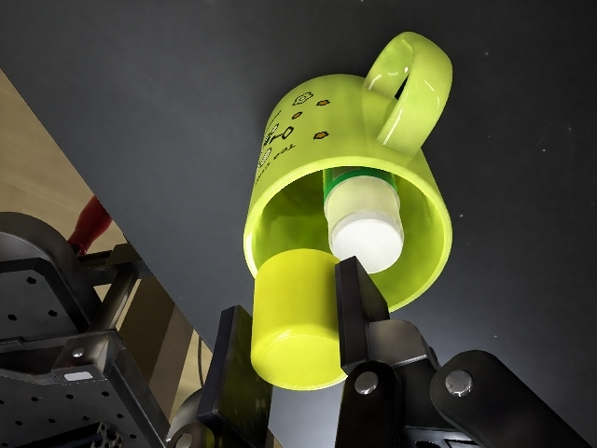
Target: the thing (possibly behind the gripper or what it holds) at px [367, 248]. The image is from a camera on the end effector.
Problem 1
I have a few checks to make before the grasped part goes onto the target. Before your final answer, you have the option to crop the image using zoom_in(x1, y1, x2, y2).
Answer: zoom_in(140, 100, 470, 430)
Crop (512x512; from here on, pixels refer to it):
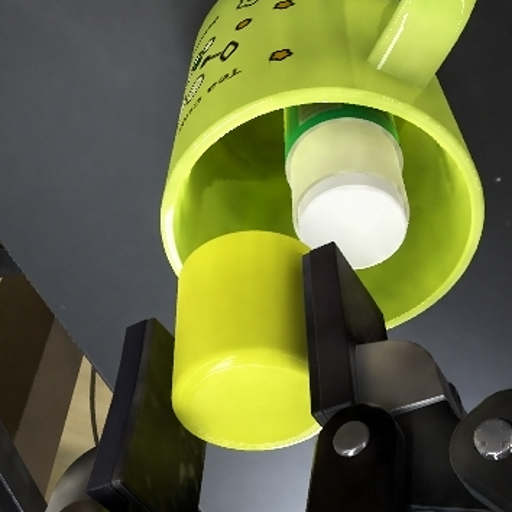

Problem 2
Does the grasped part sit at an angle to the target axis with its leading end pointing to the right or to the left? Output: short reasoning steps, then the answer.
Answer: Leading end at (253, 283)
20 mm back along its center line: (255, 364)
If it were straight, that would be at (251, 358)
The difference has a component of 3.6 px to the right
At about 5.39 px/mm, that's 3.6 / 5.39 = 0.7 mm
Its tail end leans asin(0.7 / 20) = 2° that way, so its leading end points to the left
=> left

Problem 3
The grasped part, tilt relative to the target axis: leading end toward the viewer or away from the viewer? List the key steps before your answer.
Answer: Leading end at (253, 283)
20 mm back along its center line: (255, 364)
If it were straight, that would be at (251, 358)
The difference has a component of 6.6 px away from the viewer
At about 3.68 px/mm, that's 6.6 / 3.68 = 1.8 mm
Its tail end leans asin(1.8 / 20) = 5° that way, so its leading end points toward the viewer
=> toward

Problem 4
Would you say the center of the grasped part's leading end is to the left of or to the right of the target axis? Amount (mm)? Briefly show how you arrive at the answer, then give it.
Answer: Leading end at (253, 283), target at (352, 230)
Gap along the axis ≈ 19.4 mm
Pushed straight on, it lands at (254, 224)
Its miss has a component of 97.7 px to the left
Scale that way ≈ 4.42 px/mm
Offset = 97.7 / 4.42 = 22.1 mm
=> left, 22.1 mm

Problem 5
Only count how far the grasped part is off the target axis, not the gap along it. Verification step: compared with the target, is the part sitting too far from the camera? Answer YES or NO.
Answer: NO

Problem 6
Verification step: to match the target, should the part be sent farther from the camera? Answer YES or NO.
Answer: YES

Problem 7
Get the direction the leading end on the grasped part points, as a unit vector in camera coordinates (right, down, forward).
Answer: [-0.02, -0.66, 0.75]
